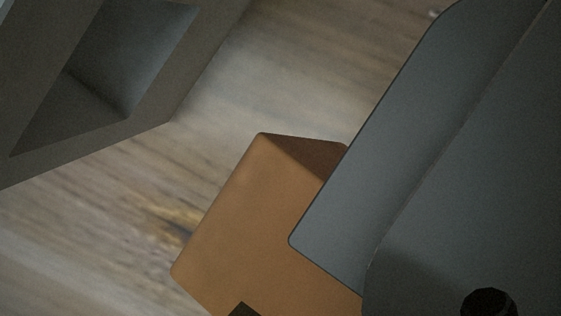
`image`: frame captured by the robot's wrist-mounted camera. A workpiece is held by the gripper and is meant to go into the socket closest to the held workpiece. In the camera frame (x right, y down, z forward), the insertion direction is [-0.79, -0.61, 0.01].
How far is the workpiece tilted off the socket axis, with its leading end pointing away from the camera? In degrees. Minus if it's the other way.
18

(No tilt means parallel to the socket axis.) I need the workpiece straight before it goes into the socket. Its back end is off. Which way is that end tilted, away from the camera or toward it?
Toward the camera.

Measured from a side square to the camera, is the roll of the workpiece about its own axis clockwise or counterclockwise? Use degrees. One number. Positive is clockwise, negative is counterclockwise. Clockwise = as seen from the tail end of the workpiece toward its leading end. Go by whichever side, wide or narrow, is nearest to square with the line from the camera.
-17

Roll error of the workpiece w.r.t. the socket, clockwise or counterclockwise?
clockwise

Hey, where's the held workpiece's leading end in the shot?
(265, 197)

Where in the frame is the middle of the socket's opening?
(120, 70)

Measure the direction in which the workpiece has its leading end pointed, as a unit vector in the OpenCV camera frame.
[-0.75, -0.58, 0.32]

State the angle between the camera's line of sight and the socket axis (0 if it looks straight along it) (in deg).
73°

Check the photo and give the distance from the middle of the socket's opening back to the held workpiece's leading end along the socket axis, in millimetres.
44 mm

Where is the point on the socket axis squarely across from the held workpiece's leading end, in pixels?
(273, 187)

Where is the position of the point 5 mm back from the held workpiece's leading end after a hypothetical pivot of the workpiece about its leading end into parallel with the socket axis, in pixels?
(283, 210)

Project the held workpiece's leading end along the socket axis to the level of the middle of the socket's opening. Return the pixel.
(113, 80)
